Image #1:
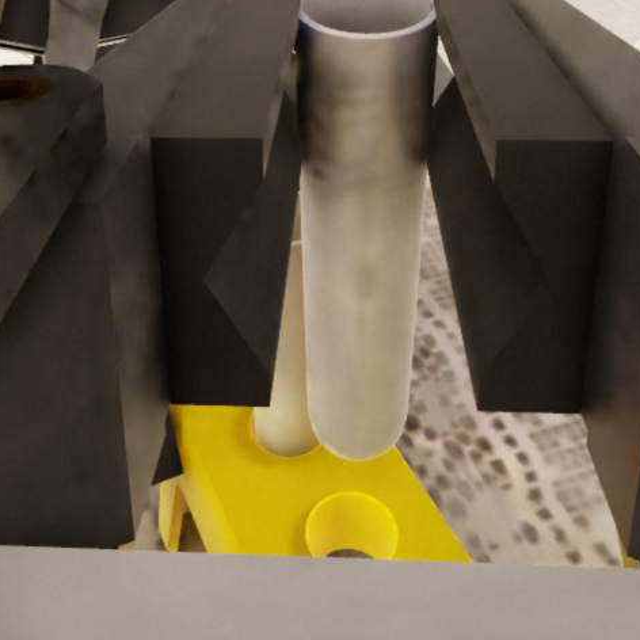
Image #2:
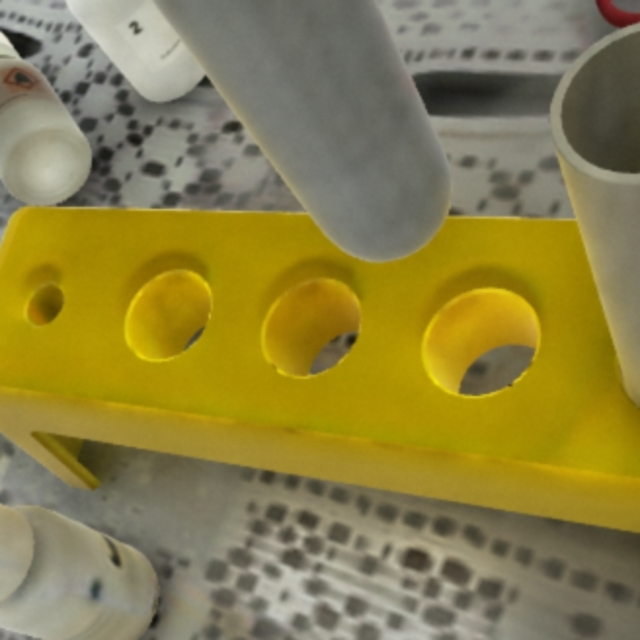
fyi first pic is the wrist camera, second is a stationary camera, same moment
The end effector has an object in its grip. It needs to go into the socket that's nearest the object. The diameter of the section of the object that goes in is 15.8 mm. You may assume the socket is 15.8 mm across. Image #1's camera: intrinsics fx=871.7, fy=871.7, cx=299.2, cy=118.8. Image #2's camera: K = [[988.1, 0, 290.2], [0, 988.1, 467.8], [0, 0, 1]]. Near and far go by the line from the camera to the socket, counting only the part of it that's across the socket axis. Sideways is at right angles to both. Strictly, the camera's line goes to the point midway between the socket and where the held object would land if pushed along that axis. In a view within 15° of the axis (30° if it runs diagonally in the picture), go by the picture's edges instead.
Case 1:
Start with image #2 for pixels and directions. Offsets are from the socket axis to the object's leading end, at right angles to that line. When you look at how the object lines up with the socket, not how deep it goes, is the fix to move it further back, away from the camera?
No
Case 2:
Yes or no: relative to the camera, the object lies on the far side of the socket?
Yes
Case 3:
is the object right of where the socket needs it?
no
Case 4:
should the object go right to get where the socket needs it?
yes
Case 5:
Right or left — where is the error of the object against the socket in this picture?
Left
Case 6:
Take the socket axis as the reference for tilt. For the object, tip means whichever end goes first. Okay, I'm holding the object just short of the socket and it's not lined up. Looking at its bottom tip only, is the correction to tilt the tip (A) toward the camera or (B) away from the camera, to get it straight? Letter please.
B
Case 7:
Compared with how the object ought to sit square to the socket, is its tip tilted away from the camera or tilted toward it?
Toward it
